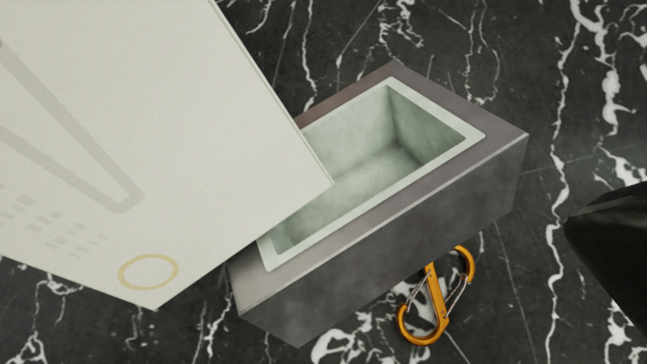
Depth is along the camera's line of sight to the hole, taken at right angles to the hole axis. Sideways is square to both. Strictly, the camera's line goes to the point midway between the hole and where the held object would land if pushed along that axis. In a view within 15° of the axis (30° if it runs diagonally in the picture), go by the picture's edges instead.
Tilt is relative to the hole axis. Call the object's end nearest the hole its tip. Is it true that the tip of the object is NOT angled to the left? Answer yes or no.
yes

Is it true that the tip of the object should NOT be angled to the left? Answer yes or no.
no

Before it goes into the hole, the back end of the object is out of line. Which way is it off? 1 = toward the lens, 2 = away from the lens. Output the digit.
2

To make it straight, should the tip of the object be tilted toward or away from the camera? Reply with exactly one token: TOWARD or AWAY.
AWAY

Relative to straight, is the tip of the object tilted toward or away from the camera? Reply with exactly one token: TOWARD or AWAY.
TOWARD

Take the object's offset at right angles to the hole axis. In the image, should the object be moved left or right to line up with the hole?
Right

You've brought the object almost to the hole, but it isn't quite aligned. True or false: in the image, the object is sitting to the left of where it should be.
True
